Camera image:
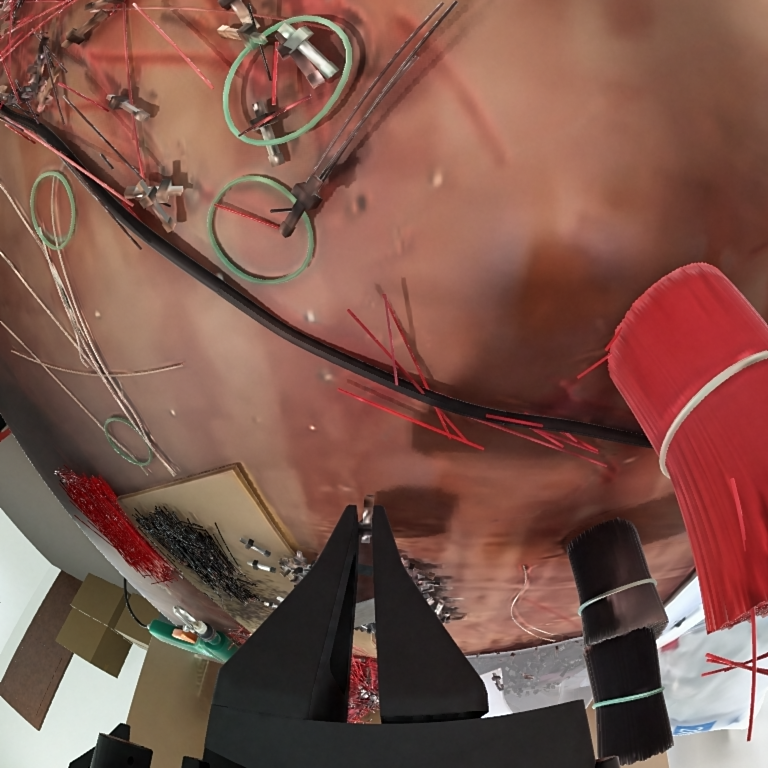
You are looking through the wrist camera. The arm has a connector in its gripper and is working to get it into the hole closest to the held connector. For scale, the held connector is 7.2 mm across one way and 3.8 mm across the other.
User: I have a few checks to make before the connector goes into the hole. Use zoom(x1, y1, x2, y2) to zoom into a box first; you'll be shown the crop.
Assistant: zoom(310, 460, 450, 600)
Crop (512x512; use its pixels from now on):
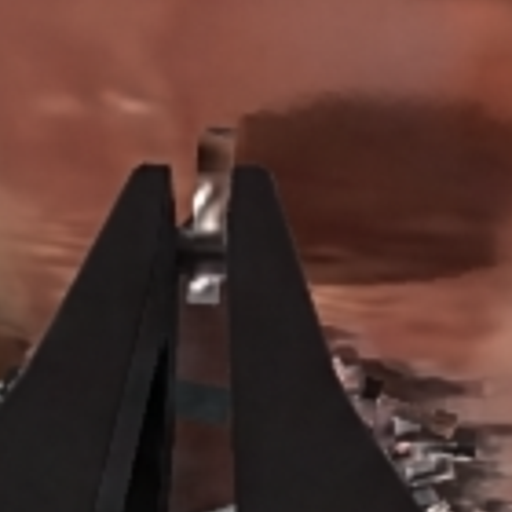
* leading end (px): (202, 298)
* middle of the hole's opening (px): (191, 401)
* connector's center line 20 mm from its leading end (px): (217, 134)
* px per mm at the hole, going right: 9.0
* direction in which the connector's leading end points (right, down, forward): [-0.09, 0.95, 0.29]
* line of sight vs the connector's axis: 50°
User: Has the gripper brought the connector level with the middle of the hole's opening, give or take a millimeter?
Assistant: no
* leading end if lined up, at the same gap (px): (204, 297)
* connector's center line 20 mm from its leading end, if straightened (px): (217, 183)
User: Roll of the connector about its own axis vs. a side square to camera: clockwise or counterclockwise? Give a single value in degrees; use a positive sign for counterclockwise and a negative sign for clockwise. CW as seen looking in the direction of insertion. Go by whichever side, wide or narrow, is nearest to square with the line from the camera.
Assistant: 1
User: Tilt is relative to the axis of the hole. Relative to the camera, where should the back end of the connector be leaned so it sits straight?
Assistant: Toward the camera
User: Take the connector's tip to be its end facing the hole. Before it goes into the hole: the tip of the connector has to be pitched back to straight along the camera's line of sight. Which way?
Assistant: Away from the lens
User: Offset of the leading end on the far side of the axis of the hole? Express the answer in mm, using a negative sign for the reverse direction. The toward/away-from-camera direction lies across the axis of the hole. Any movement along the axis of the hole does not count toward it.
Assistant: -0.2
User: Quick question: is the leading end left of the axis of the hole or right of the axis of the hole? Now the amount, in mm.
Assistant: left, 0.2 mm
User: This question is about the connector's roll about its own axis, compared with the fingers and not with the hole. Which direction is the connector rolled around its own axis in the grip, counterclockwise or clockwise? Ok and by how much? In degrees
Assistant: 0°
